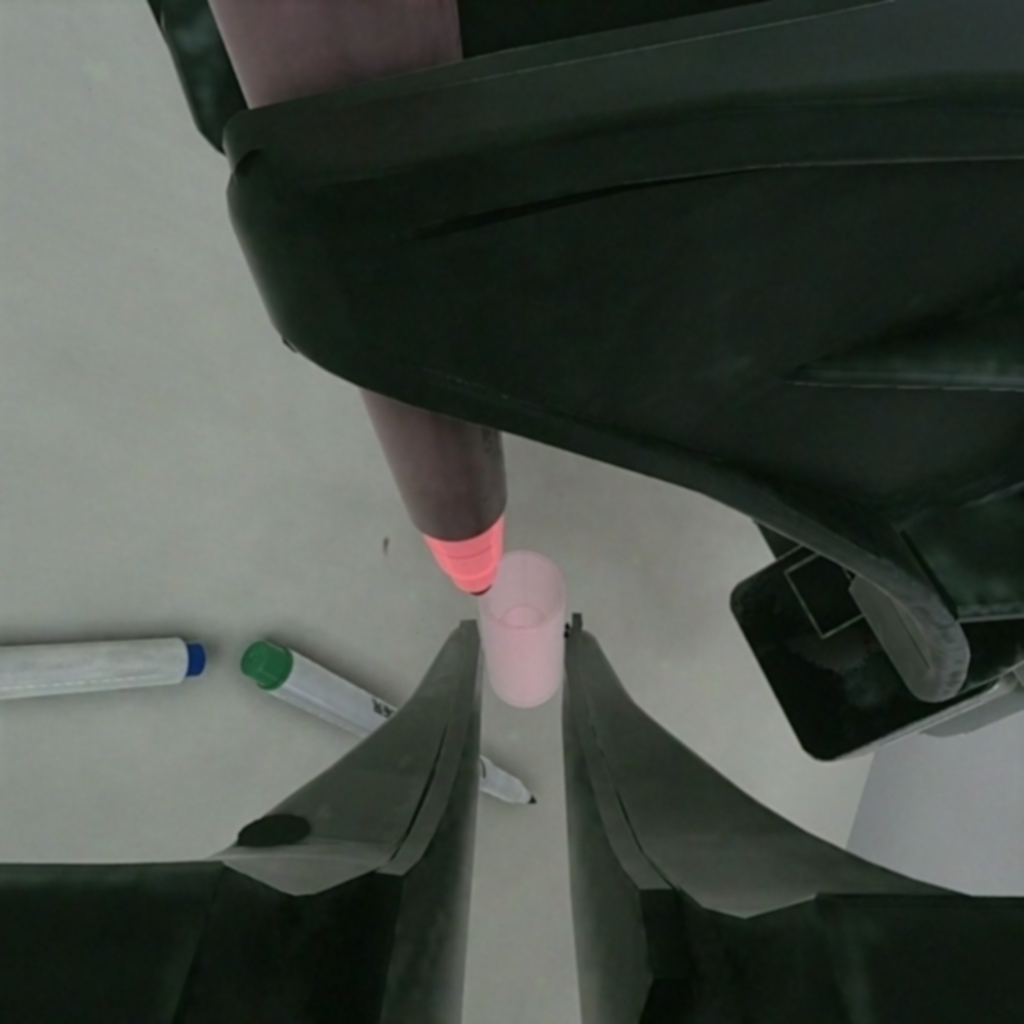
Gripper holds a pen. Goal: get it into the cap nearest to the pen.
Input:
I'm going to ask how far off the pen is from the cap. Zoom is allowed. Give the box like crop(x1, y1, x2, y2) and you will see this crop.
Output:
crop(340, 440, 580, 680)
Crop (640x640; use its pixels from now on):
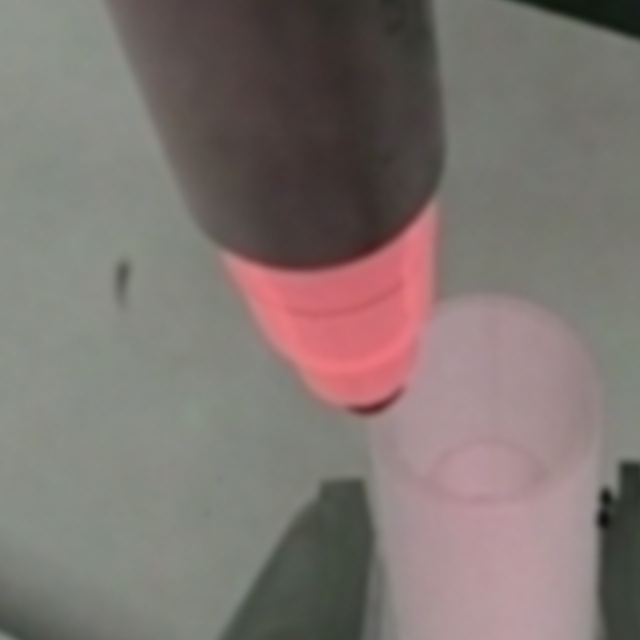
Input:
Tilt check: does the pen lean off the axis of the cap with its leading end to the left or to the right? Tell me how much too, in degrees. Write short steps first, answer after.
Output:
Leading end at (375, 397)
30 mm back along its center line: (306, 105)
If it were straight, that would be at (326, 105)
The difference has a component of 19.6 px to the left
At about 25.62 px/mm, that's 19.6 / 25.62 = 0.8 mm
Its tail end leans asin(0.8 / 30) = 2° that way, so its leading end points to the right
=> 2 degrees right
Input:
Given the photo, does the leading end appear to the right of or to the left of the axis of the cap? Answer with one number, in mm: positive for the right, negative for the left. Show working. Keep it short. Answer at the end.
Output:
Leading end at (375, 397), cap at (483, 399)
Gap along the axis ≈ 3.2 mm
Pushed straight in, it lands at (379, 421)
Its miss has a component of 106.0 px to the left
Scale that way ≈ 18.85 px/mm
Offset = 106.0 / 18.85 = 5.6 mm
=> -5.6
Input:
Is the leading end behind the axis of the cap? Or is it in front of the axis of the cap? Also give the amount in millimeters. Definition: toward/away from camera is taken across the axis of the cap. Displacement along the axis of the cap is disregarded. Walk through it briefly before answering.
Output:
Leading end at (375, 397), cap at (483, 399)
Gap along the axis ≈ 3.2 mm
Pushed straight in, it lands at (379, 421)
Its miss has a component of 9.9 px toward the viewer
Scale that way ≈ 17.55 px/mm
Offset = 9.9 / 17.55 = 0.6 mm
=> 0.6 mm in front
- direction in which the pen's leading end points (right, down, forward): [0.05, 0.47, 0.88]
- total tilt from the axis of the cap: 1 degree
